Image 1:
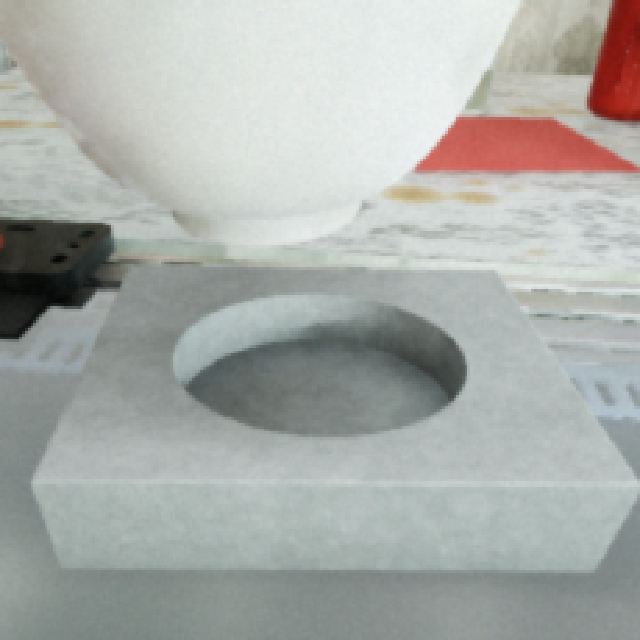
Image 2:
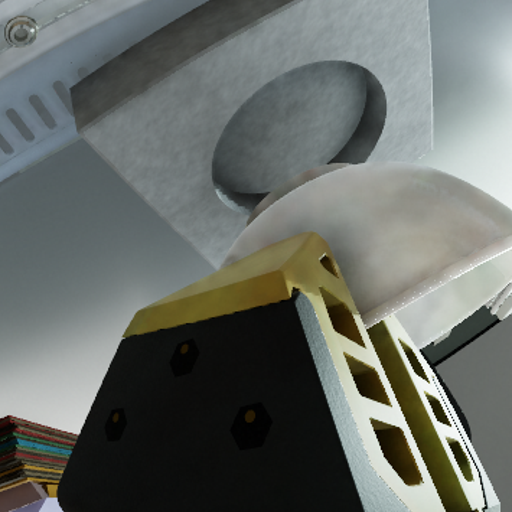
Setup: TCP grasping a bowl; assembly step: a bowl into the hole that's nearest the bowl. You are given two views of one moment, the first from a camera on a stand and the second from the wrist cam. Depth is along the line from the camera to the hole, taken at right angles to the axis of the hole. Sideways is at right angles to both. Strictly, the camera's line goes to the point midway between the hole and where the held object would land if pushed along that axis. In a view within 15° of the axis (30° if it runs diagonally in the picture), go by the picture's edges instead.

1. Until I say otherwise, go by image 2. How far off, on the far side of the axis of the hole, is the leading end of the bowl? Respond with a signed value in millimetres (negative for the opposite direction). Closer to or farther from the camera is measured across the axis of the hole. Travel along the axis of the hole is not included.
-14.1
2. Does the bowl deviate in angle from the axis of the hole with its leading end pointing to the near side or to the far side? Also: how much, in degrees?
4° to the near side
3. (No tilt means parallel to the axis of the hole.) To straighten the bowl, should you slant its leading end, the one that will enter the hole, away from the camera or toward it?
away
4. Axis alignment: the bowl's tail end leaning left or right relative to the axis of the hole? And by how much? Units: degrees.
3° left
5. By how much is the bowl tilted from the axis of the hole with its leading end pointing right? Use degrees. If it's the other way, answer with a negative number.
3
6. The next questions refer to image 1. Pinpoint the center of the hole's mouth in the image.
[319, 353]
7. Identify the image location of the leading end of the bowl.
[266, 206]
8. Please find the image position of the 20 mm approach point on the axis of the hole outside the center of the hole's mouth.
[323, 284]
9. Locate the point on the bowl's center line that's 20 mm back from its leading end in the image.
[261, 116]
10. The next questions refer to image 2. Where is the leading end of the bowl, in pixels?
[307, 210]
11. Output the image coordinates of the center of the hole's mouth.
[305, 147]
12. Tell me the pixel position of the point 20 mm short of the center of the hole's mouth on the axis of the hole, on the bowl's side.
[328, 177]
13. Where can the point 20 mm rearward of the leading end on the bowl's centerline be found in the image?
[333, 255]
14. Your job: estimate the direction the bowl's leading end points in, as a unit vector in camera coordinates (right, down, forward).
[-0.42, -0.76, 0.49]
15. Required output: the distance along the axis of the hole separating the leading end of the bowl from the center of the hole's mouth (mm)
35.5
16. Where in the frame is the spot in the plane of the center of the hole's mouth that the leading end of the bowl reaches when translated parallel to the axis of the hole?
[265, 149]
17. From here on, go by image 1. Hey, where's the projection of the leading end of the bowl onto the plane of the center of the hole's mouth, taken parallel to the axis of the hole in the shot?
[266, 334]
